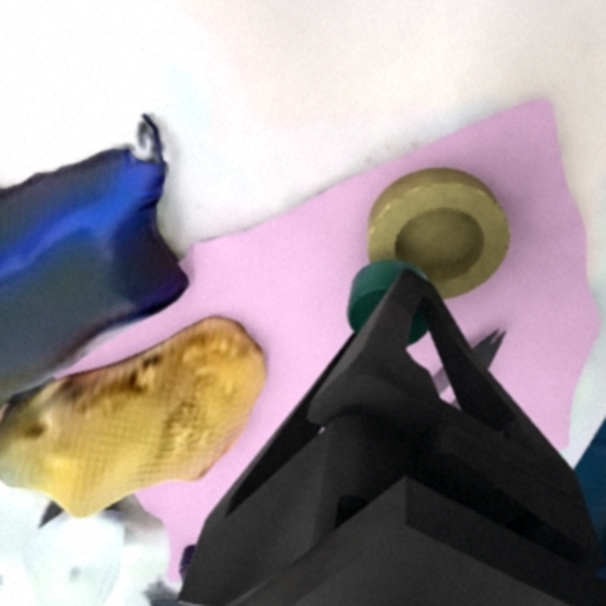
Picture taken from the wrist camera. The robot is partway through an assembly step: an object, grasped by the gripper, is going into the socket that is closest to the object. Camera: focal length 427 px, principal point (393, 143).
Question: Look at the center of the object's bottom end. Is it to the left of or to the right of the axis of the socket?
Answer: left
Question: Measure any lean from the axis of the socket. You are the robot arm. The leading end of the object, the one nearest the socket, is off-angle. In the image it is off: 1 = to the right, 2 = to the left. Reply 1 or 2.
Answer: 1
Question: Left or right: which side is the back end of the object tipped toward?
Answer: Left
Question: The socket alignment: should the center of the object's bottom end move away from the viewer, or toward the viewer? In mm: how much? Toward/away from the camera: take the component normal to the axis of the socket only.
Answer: 15 mm toward
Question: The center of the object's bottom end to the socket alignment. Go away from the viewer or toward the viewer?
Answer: toward
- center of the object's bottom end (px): (390, 292)
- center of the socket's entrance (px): (439, 246)
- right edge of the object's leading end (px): (431, 287)
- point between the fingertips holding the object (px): (393, 308)
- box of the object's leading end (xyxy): [350, 259, 431, 322]
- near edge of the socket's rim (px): (434, 208)
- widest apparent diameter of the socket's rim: 91 px
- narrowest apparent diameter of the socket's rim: 73 px
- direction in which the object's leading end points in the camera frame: [0.03, -0.41, 0.91]
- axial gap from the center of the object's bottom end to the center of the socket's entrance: 5 mm
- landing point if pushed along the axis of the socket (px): (390, 284)
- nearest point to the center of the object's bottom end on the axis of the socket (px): (441, 253)
